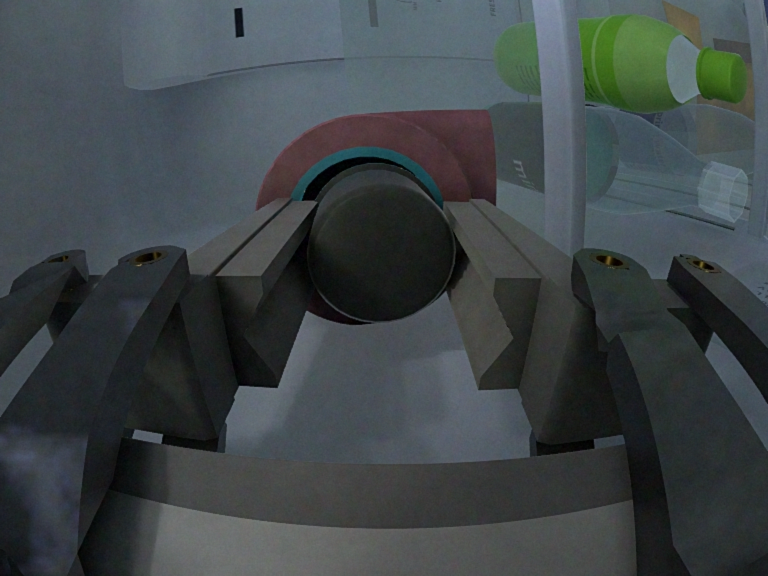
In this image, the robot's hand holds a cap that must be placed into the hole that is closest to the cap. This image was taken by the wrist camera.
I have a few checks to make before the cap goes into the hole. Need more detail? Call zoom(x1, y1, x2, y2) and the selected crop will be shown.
zoom(220, 60, 500, 340)
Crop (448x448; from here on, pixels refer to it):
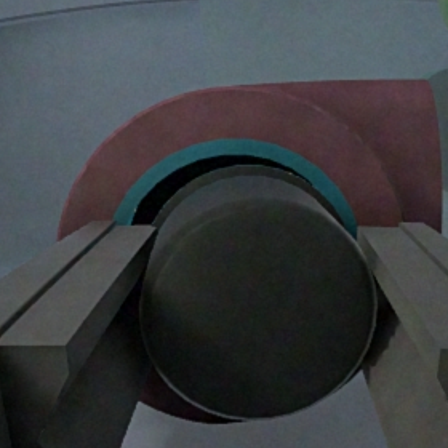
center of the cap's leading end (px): [247, 269]
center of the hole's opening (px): [234, 269]
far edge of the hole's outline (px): [252, 372]
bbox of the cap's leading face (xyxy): [143, 164, 351, 363]
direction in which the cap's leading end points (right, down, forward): [-0.09, -0.42, 0.90]
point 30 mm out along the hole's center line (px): [243, 332]
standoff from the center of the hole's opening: 0.9 mm
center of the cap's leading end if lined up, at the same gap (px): [234, 271]
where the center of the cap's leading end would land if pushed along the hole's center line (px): [247, 267]
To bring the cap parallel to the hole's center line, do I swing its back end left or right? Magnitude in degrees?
left, 1 deg
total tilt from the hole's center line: 1 deg
